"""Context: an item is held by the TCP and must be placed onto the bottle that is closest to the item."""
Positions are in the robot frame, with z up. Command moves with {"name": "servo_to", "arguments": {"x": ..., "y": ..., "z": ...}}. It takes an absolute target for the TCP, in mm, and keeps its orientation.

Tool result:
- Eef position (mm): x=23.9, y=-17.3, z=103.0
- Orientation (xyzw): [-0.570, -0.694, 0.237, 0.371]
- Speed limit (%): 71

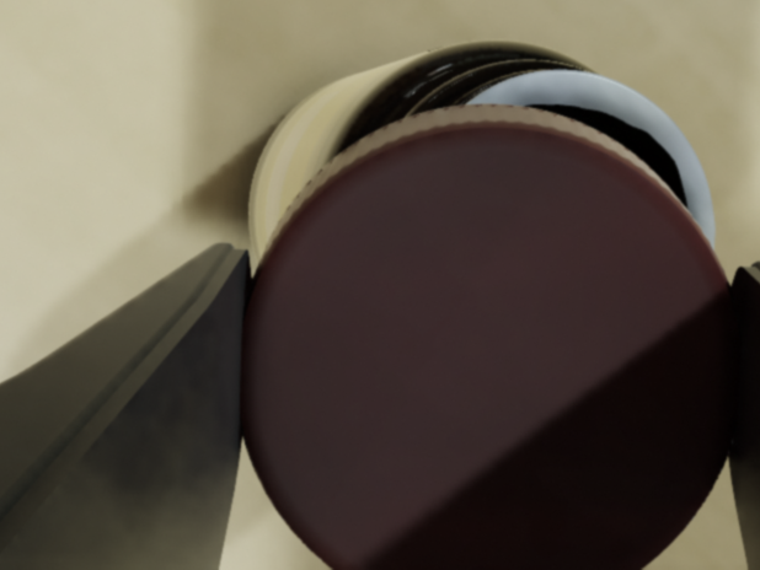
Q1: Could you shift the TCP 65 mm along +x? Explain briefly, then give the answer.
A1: Now at x=23.9, y=-17.3, z=103.0
Move by x=65.0, y=0.0, z=0.0
x: 23.9 + 65.0 = 88.9
y: -17.3 + 0.0 = -17.3
z: 103.0 + 0.0 = 103.0
Answer: {"name": "servo_to", "arguments": {"x": 88.9, "y": -17.3, "z": 103.0}}
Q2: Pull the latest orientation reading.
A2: [-0.570, -0.694, 0.237, 0.371]
